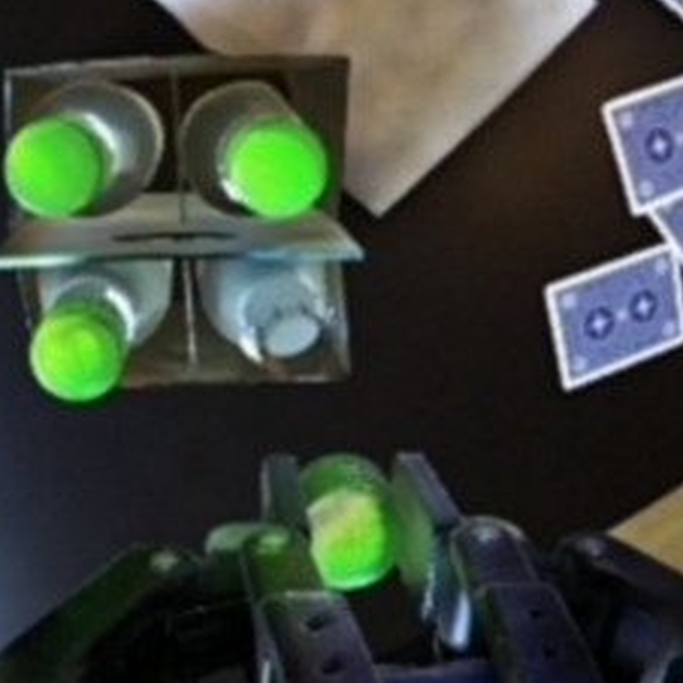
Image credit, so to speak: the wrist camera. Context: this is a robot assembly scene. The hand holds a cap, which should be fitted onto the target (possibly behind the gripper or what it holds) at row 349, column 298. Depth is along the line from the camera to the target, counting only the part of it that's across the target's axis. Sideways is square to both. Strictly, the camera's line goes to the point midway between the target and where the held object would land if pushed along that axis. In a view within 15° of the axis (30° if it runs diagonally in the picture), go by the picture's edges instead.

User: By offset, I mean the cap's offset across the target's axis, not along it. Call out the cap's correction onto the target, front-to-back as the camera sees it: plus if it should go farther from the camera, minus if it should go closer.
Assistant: -23.7 mm
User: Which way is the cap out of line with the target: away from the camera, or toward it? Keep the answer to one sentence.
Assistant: It is out of line away from the camera.
